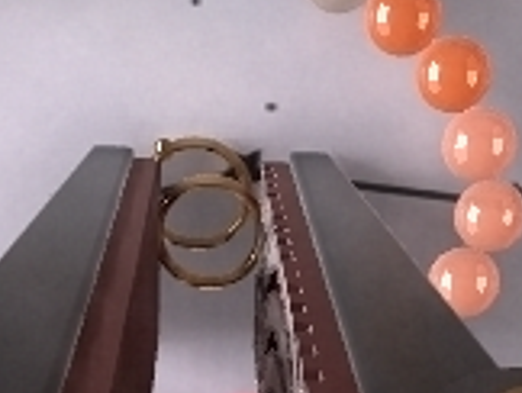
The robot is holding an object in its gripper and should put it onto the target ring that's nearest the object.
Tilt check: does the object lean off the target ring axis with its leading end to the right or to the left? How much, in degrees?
Hard to tell from this view: somewhere between 21° left and 7° right. I'd look again from closer, or from another side.
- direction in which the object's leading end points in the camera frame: [-0.02, -0.40, 0.92]
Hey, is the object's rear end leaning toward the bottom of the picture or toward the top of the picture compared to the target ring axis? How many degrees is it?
Unclear from this view: somewhere between 10° up and 18° down. A closer look or another angle would help.
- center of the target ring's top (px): [193, 193]
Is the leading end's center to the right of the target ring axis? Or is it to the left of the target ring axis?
right
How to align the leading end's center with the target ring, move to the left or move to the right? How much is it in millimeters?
left, 2.2 mm
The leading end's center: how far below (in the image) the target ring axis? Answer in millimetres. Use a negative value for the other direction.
+3.5
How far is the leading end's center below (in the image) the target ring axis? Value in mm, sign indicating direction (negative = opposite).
+3.5
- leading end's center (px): [212, 228]
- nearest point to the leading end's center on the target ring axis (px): [192, 196]
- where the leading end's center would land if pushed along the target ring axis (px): [213, 224]
